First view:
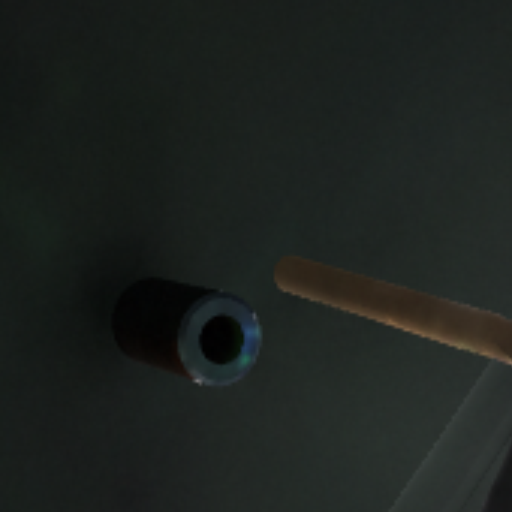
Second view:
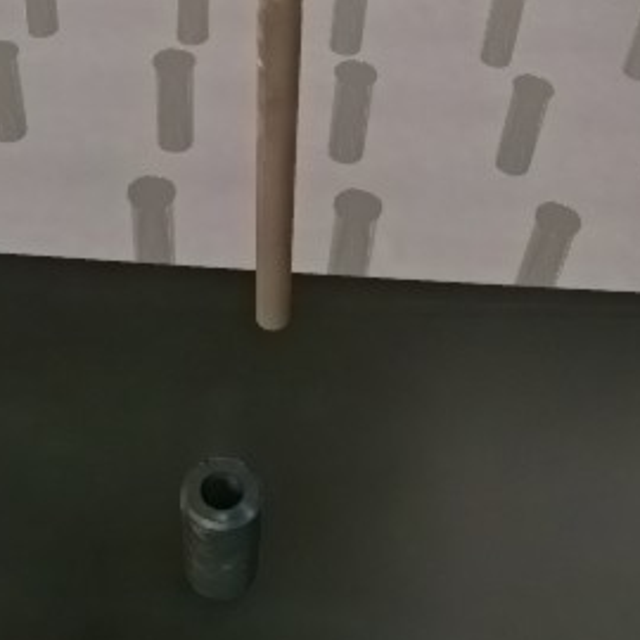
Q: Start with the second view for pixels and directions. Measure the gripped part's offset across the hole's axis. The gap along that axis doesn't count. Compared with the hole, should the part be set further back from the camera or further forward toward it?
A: Further forward
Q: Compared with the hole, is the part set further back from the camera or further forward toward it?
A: Further back
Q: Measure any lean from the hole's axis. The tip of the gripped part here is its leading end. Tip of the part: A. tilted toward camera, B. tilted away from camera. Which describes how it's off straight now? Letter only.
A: B
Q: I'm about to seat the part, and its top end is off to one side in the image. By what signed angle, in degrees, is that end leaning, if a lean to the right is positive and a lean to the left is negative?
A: -2°
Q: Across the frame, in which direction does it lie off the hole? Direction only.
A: right
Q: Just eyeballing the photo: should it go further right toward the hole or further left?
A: It should go further left.
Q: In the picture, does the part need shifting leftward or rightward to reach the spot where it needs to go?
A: It needs shifting leftward.
